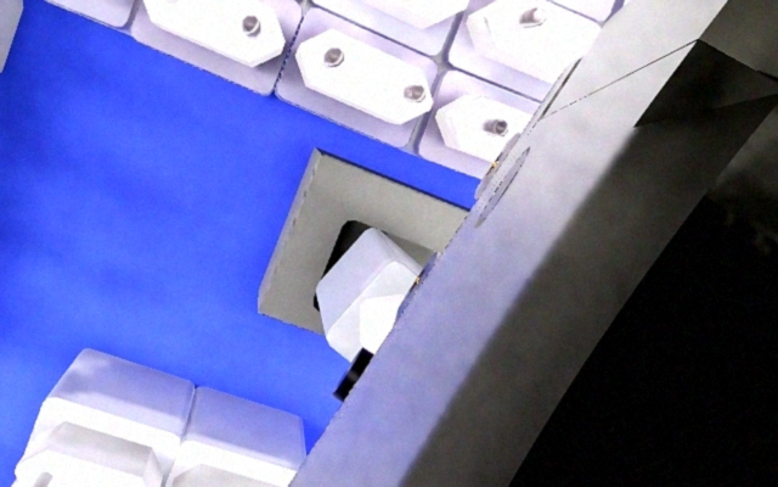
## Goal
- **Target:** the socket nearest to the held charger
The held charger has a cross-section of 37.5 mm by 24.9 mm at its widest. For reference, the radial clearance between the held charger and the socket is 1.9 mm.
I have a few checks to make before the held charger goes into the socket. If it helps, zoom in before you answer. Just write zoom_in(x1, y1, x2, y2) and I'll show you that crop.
zoom_in(280, 140, 550, 410)
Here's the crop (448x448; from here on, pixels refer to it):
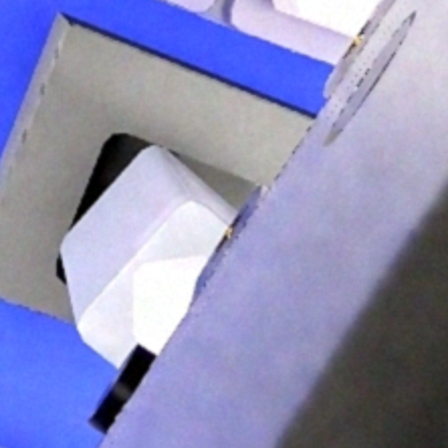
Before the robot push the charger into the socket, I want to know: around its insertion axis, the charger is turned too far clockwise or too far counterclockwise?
Too far clockwise
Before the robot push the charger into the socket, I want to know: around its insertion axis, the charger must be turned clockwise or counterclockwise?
Counterclockwise
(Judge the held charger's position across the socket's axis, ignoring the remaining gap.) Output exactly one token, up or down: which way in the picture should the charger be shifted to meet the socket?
up
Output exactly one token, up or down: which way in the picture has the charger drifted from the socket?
down
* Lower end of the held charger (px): [185, 263]
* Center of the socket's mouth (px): [188, 243]
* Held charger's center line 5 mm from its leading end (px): [189, 271]
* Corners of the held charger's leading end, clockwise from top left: [152, 137], [313, 277], [216, 384], [52, 248]
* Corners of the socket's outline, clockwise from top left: [110, 126], [325, 209], [263, 354], [49, 279]
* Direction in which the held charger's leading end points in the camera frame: [-0.15, -0.20, 0.97]
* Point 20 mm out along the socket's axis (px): [207, 272]
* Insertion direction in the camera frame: [-0.15, -0.18, 0.97]
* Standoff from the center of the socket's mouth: 9.5 mm
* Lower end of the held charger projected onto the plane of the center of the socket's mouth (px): [177, 250]
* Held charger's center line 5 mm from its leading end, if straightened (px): [190, 270]
